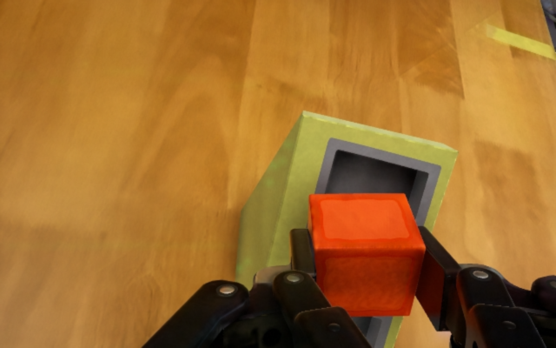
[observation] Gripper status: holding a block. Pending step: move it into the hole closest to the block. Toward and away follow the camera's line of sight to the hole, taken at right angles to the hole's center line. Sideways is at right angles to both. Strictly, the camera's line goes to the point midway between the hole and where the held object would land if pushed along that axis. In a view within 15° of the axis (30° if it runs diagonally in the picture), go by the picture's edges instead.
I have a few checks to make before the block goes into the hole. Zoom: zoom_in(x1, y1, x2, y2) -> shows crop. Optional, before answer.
zoom_in(190, 48, 490, 348)
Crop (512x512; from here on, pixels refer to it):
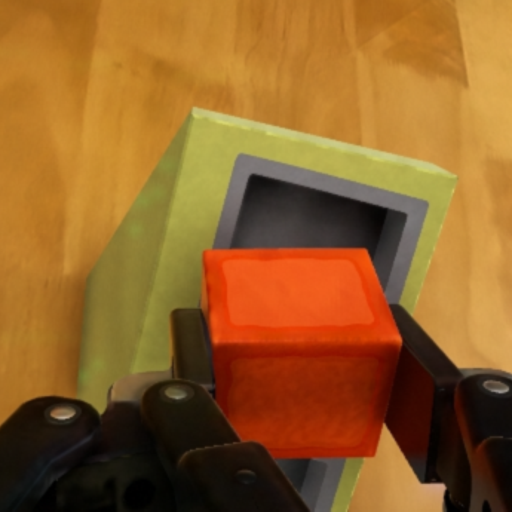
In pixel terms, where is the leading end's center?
[277, 307]
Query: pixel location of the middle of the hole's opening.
[307, 269]
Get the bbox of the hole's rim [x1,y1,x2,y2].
[209, 172, 410, 362]
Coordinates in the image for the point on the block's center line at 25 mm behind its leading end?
[296, 391]
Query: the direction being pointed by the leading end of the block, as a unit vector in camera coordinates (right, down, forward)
[-0.02, -0.60, 0.80]
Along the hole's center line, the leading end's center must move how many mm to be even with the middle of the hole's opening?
16.6 mm
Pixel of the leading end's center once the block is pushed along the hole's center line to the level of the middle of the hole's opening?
[271, 285]
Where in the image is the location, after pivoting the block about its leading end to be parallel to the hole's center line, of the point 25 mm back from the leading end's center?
[289, 349]
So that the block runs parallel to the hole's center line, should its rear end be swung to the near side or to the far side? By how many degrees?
near side, 24°
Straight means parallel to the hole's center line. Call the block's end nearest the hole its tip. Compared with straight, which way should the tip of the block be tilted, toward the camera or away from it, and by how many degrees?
Away from the camera, 24°
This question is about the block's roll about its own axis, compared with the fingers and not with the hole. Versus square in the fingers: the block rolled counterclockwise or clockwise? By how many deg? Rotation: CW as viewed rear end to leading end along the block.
counterclockwise, 1°
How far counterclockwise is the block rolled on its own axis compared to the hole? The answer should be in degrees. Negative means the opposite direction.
13
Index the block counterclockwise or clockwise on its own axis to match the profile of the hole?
clockwise
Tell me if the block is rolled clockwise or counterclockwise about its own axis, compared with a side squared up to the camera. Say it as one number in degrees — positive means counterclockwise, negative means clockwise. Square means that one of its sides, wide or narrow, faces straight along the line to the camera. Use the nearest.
-14
